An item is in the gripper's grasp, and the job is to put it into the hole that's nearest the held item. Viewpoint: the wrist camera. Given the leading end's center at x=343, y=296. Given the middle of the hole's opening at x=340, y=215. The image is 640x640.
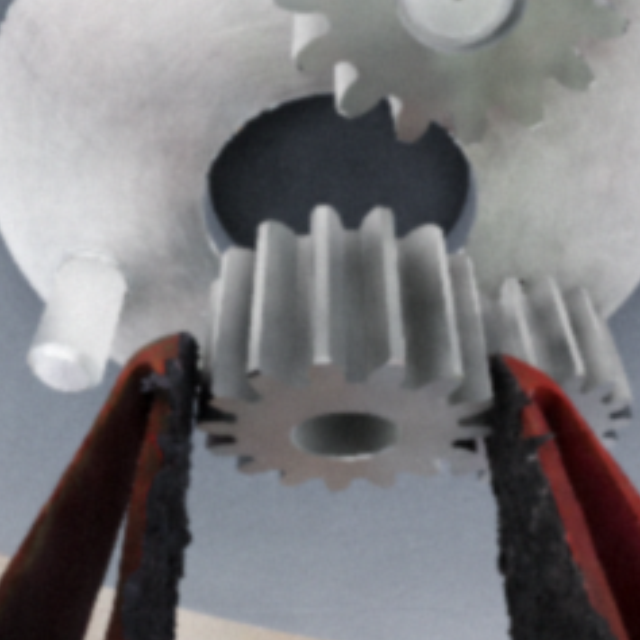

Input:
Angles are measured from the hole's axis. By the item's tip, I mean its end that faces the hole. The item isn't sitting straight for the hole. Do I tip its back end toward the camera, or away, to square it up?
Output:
Toward
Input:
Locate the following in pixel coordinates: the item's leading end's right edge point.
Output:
x=474, y=291
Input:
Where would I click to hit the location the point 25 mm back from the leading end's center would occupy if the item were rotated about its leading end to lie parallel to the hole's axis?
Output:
x=347, y=426
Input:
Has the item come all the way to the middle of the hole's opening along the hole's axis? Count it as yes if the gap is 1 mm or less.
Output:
no
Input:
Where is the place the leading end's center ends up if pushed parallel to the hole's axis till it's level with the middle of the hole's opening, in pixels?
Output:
x=340, y=215
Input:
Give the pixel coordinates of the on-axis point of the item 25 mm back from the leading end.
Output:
x=346, y=437
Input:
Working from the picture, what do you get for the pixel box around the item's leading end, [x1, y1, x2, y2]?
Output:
[212, 203, 474, 364]
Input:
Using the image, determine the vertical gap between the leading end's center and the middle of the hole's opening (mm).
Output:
21 mm
